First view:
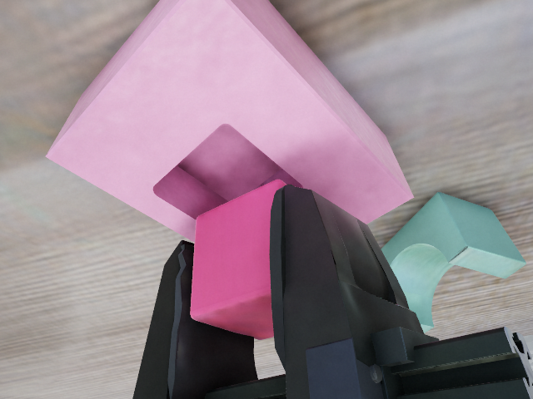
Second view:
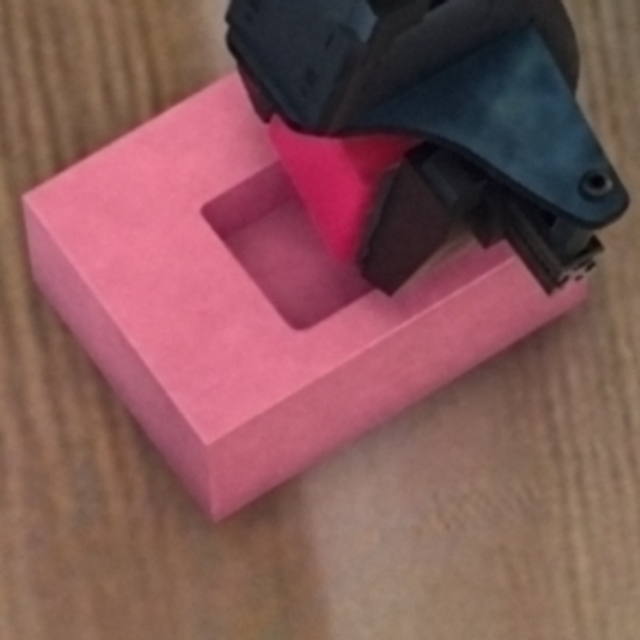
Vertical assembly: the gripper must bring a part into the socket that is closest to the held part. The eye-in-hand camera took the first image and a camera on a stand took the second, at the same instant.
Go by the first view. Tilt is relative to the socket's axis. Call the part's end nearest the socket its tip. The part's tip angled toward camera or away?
toward

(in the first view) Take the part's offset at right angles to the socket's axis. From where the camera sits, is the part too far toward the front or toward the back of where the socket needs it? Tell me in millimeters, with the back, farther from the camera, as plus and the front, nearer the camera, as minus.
+8 mm

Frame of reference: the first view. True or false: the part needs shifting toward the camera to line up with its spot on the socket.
True

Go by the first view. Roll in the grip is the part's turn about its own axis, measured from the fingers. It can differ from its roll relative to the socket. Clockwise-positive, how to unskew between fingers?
-10°

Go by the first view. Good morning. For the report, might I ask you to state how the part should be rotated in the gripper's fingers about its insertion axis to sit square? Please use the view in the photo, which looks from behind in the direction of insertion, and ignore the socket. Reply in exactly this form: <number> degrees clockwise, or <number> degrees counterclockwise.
10 degrees counterclockwise

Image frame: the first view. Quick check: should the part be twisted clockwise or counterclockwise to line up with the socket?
counterclockwise

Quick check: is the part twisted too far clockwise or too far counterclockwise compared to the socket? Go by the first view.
clockwise

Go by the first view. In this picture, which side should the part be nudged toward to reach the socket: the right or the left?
It should be nudged toward the left.
